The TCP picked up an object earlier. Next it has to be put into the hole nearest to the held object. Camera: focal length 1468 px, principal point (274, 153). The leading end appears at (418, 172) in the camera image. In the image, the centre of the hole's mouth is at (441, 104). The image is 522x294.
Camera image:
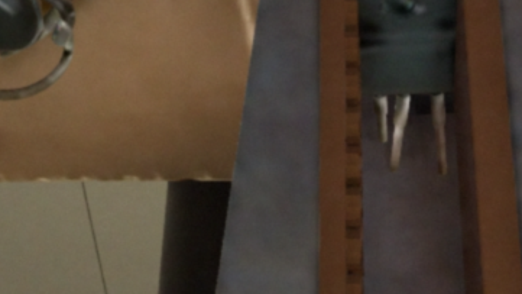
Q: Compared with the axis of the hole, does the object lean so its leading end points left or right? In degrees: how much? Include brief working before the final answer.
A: Leading end at (418, 172)
20 mm back along its center line: (403, 51)
If it were straight, that would be at (399, 65)
The difference has a component of 5.7 px right
At about 10.64 px/mm, that's 5.7 / 10.64 = 0.5 mm
Its rear end leans asin(0.5 / 20) = 1° that way, so its leading end points left
Answer: 1° left
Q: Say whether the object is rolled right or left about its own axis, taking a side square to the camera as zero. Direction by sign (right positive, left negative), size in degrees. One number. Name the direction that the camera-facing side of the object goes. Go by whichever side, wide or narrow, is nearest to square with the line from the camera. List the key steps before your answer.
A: Across its leading end, its midline runs from (390, 173) to (446, 171)
Square to the camera, that would run from (391, 175) to (446, 168)
So it's rolled about 6° left
Answer: -6
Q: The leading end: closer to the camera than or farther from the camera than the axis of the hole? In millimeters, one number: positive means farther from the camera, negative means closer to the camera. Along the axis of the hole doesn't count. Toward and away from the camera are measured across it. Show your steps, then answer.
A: Leading end at (418, 172), hole at (441, 104)
Gap along the axis ≈ 1.8 mm
Pushed straight in, it lands at (420, 180)
Its miss has a component of 72.3 px closer to the camera
Scale that way ≈ 7.87 px/mm
Offset = 72.3 / 7.87 = 9.2 mm
Answer: -9.2
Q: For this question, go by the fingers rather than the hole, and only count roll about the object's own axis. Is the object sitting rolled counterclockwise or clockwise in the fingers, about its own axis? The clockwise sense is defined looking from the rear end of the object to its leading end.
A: clockwise
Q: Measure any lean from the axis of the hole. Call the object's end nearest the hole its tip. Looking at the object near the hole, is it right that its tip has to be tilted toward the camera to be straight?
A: No
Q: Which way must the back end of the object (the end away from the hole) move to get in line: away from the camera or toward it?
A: Toward it
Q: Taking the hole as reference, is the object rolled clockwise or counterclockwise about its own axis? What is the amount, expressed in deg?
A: 1° clockwise
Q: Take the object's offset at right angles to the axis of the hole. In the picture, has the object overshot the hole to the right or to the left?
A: It has overshot to the left.
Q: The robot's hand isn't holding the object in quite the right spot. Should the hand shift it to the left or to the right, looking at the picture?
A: It should shift it to the right.
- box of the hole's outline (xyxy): [405, 92, 478, 115]
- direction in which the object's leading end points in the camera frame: [0.15, 0.58, 0.80]
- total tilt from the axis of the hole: 4°
